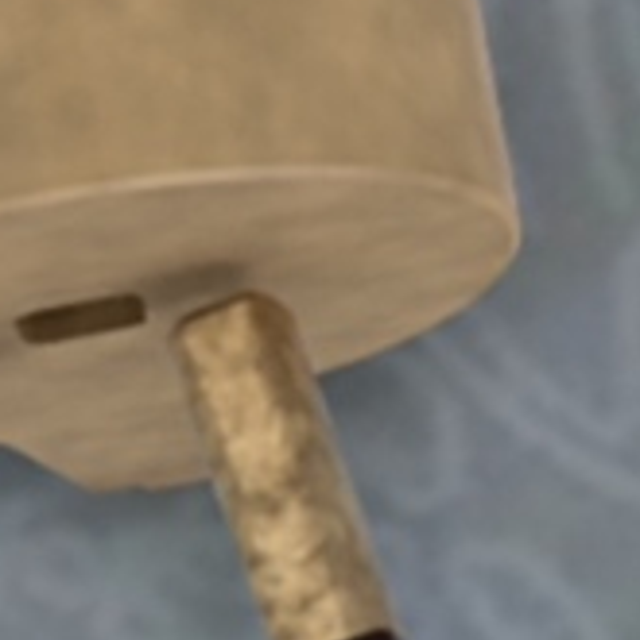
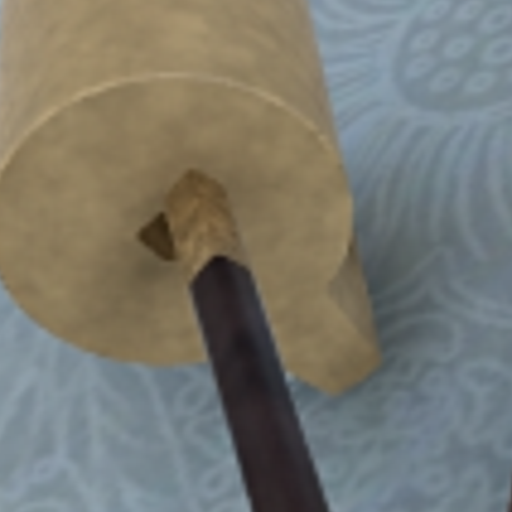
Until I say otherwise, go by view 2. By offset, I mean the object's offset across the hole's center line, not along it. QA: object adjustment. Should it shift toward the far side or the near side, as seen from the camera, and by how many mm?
Far side, 9 mm
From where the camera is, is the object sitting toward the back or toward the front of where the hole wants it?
front
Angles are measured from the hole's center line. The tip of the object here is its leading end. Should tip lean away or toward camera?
toward
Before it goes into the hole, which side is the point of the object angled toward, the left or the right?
It's angled toward the left.
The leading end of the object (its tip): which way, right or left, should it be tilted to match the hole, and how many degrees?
Right, 6°
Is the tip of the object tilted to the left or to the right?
The tip is tilted to the left.
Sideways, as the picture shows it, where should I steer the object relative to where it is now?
Further left
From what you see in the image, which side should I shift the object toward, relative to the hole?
The left
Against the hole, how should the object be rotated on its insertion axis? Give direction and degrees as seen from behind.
Clockwise 8°
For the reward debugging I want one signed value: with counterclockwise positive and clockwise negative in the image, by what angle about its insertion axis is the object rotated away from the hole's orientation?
8°
